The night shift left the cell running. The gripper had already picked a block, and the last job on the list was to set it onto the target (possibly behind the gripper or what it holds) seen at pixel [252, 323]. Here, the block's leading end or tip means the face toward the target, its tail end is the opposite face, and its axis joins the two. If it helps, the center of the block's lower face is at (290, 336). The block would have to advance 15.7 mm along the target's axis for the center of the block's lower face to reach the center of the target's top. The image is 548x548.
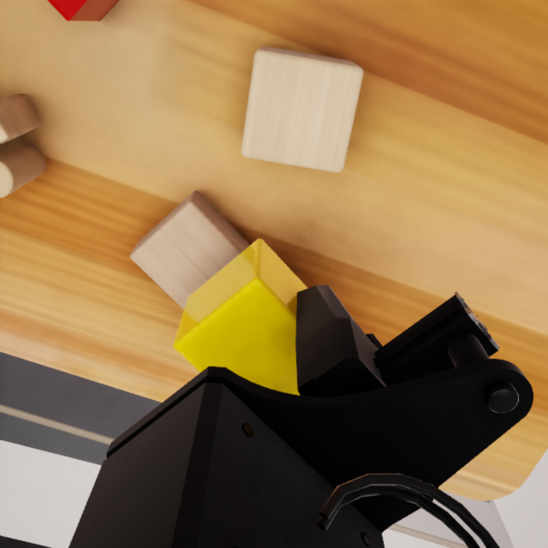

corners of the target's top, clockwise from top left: (126, 257), (190, 199), (368, 384), (305, 429)
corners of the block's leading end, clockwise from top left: (186, 297), (260, 235), (388, 372), (316, 423)
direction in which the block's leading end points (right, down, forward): [0.00, -0.39, 0.92]
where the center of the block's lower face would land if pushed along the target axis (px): (289, 313)

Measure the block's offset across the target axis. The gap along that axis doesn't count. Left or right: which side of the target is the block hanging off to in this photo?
right

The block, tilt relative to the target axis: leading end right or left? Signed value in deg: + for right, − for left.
-1

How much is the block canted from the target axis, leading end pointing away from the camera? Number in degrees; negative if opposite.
-1

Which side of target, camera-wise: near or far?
Near.

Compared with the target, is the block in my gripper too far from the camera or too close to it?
It's too close to the camera.
